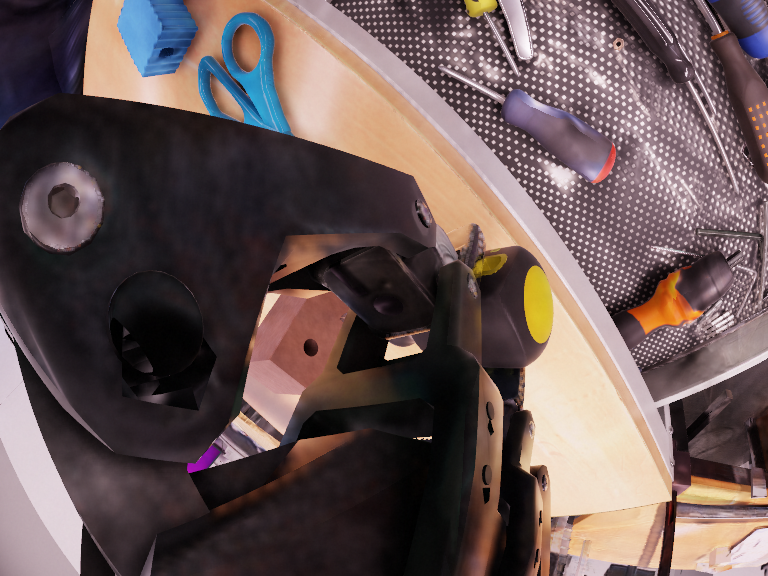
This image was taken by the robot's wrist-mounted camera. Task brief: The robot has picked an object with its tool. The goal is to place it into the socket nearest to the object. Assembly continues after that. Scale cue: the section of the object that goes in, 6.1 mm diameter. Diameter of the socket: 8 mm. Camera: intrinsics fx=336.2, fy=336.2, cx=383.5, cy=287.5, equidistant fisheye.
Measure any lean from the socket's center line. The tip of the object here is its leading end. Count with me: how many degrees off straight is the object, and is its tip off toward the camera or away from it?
8.0 degrees, away from the camera.

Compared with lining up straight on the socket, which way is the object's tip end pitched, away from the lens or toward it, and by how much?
Away from the lens, 8.0°

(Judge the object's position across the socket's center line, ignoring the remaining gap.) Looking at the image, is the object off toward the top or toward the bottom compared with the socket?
It's off toward the top of the image.

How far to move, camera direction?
19 mm toward the camera.

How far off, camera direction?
19 mm too far from the camera.

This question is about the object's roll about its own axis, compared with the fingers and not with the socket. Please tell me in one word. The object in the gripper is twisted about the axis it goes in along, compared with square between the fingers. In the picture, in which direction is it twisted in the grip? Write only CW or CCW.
CCW

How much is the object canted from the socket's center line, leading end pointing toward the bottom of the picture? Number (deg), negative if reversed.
-6.1

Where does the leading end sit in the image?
[341, 318]

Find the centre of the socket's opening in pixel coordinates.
[311, 347]

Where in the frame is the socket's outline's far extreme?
[318, 346]

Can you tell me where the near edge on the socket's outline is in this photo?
[303, 349]

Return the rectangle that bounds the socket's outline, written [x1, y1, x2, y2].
[303, 338, 318, 356]

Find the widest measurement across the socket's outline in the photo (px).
18 px

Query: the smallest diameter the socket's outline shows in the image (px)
15 px

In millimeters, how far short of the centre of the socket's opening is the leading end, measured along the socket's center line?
3 mm

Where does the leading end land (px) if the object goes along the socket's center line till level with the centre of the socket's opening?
[338, 319]
